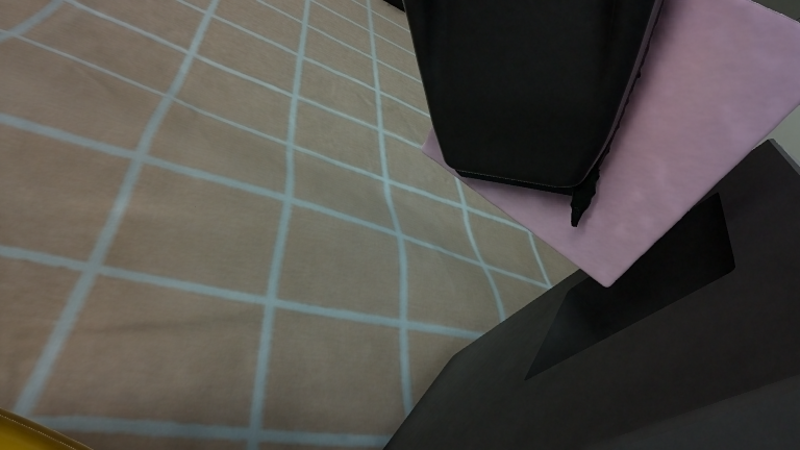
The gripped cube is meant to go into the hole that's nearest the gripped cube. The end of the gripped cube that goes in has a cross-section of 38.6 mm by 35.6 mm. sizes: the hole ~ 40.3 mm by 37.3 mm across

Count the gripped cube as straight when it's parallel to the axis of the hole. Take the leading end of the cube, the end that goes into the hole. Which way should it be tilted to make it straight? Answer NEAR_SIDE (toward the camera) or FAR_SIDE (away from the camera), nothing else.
FAR_SIDE
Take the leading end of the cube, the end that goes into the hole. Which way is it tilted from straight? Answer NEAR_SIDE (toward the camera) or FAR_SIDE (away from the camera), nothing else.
NEAR_SIDE
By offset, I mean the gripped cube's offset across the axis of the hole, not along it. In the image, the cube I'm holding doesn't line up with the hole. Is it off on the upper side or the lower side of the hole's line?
upper
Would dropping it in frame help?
Yes
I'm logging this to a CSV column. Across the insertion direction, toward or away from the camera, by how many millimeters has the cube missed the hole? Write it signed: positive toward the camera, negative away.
8.6
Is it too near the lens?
Yes
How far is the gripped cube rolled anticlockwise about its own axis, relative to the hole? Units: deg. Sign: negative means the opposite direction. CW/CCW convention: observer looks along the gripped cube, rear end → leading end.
-2
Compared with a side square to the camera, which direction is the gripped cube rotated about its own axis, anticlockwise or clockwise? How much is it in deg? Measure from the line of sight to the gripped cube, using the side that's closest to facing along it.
clockwise, 10°
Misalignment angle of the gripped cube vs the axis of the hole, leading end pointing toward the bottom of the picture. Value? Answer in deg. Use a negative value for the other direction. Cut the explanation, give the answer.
-9
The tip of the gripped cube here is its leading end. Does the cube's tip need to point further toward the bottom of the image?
Yes
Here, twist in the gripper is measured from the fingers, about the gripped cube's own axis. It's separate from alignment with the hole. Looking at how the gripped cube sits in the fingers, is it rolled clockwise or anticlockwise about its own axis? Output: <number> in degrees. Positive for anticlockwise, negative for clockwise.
1
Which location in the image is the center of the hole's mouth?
(623, 284)
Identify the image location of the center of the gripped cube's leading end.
(709, 165)
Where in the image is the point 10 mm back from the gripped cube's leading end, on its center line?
(652, 130)
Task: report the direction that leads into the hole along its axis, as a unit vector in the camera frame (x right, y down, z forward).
[0.67, 0.72, -0.15]
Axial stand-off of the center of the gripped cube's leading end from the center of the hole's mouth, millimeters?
9.5 mm
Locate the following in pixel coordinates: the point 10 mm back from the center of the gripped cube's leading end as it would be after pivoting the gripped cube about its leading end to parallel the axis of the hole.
(661, 121)
